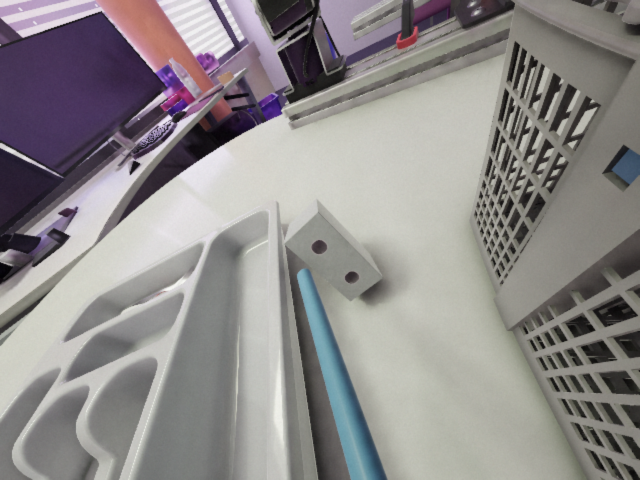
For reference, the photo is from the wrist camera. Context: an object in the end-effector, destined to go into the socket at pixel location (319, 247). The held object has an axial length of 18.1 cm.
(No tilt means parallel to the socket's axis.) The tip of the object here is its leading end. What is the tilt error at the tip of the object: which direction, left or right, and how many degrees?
Left, 12°
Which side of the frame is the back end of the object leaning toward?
Right
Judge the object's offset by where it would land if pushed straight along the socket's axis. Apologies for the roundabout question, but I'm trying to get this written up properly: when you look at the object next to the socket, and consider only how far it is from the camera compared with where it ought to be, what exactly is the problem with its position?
It's too far from the camera
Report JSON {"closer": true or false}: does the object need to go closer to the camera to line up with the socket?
{"closer": true}
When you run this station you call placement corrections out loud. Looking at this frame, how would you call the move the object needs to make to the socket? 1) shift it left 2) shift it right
2
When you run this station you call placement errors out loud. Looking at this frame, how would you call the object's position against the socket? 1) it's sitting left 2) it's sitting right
1
